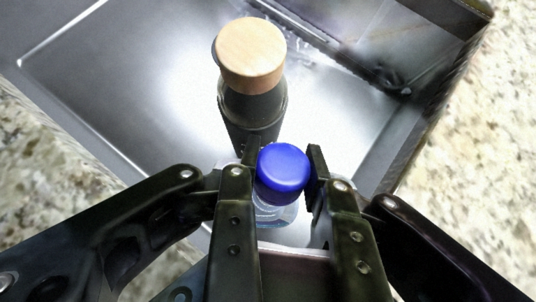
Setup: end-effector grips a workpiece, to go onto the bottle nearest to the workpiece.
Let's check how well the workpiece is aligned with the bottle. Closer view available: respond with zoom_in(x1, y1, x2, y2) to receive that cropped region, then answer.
zoom_in(230, 130, 330, 230)
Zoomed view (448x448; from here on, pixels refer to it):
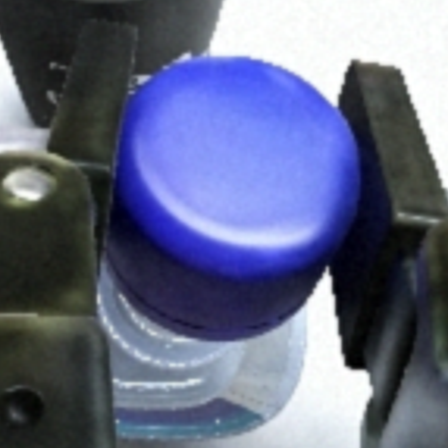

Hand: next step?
Tilt the workpiece's upper end 4° left and 18° down in the image, pivoting on its lower end. Move the workpiece 1 mm left and 2 mm down in the image. Then guide it straight on.

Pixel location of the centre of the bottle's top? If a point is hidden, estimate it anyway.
(183, 272)

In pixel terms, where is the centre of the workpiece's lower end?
(212, 230)

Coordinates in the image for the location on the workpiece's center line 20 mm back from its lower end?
(237, 156)

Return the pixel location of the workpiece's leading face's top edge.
(205, 131)

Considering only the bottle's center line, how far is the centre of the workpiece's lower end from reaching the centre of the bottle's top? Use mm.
Hard to tell from nearly end-on: roughly 34 to 52 mm. A look from the side would help.

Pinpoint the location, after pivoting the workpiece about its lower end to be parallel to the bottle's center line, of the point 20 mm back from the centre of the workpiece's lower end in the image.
(228, 208)

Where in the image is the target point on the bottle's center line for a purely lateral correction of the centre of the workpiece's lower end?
(201, 247)

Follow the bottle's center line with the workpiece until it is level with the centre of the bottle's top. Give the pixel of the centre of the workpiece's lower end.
(191, 258)
